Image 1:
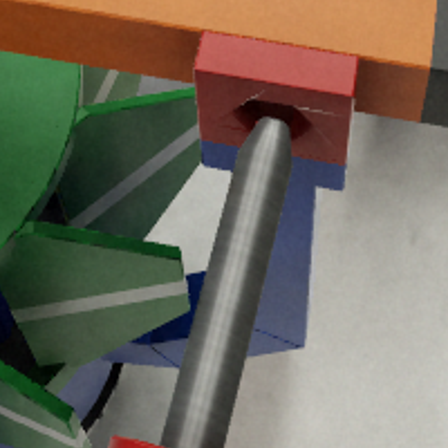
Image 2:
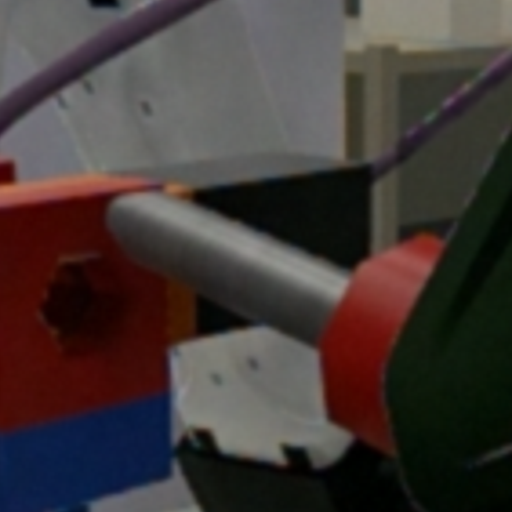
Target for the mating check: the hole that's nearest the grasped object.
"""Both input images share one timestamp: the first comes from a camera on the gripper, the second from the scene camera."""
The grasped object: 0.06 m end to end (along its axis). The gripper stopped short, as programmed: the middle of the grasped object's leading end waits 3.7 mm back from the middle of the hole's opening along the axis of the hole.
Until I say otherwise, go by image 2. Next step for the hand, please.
Swing the grasped object's back end 9° toward the top of the picture, pivoting on its leading end. Shift the grasped object 0.77 cm toward the bottom of the picture and 0.13 cm to the far side. Then push it straight in.
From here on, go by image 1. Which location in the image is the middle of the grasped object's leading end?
(274, 121)
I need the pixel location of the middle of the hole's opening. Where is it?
(271, 119)
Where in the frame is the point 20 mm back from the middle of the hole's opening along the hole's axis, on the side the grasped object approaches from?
(237, 302)
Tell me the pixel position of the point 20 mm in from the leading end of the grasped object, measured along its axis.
(223, 320)
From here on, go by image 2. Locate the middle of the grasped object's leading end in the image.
(121, 214)
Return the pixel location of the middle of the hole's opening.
(86, 304)
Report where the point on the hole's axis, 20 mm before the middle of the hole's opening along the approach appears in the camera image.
(257, 344)
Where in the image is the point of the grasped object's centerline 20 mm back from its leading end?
(283, 288)
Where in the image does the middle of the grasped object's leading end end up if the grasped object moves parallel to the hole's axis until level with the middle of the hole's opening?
(92, 208)
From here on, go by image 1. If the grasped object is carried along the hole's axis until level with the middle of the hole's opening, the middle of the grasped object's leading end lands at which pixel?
(280, 90)
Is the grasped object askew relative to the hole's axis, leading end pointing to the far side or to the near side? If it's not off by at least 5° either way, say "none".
near side
